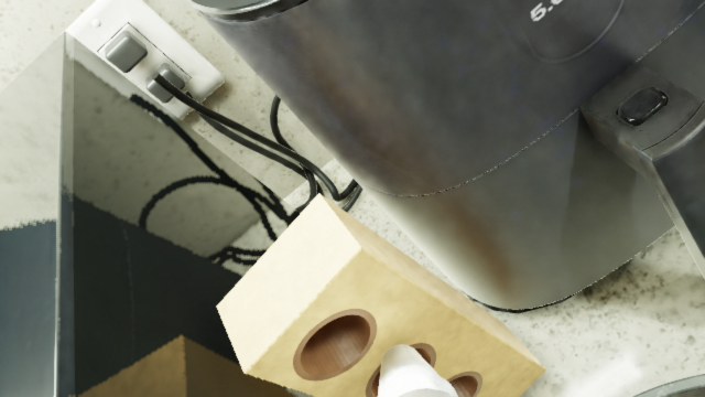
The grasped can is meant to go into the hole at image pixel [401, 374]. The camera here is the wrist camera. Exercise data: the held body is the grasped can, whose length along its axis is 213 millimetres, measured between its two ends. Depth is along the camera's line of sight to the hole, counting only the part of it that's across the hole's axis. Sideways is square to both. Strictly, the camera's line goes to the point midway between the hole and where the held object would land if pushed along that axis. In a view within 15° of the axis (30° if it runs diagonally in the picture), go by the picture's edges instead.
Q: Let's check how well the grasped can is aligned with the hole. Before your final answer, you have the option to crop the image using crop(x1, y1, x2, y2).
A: crop(320, 237, 480, 397)
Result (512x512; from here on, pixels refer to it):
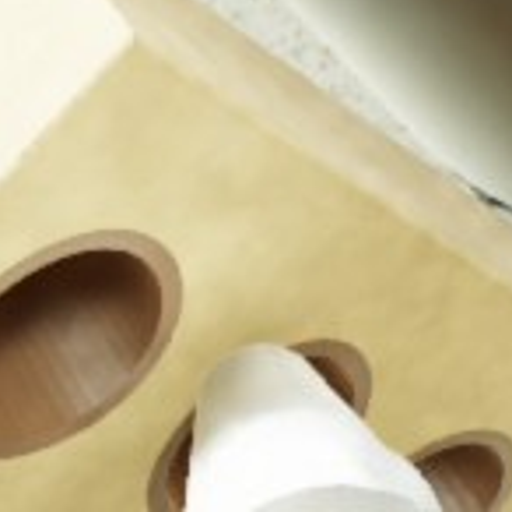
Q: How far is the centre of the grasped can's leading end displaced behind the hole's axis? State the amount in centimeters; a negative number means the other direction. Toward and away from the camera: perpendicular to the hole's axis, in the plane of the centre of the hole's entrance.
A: -2.10
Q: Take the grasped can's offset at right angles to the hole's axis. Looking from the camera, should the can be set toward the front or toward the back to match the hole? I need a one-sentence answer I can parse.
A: It should be set toward the back.
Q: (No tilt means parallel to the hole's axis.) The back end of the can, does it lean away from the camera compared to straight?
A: No
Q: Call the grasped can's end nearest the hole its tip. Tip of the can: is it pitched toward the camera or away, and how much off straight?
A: Away, 20°
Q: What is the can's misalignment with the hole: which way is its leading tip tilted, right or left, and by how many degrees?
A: Right, 11 degrees
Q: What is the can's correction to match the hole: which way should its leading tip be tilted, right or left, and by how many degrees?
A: Left, 11 degrees
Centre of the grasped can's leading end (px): (253, 385)
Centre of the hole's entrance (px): (262, 441)
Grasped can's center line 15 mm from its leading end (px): (274, 448)
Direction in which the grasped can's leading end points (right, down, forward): [-0.13, -0.36, 0.92]
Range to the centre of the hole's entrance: 31.7 cm
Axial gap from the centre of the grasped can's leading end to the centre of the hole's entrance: 0.40 cm
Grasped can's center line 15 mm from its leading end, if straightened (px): (303, 458)
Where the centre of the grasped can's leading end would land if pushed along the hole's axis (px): (240, 366)
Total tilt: 23 degrees
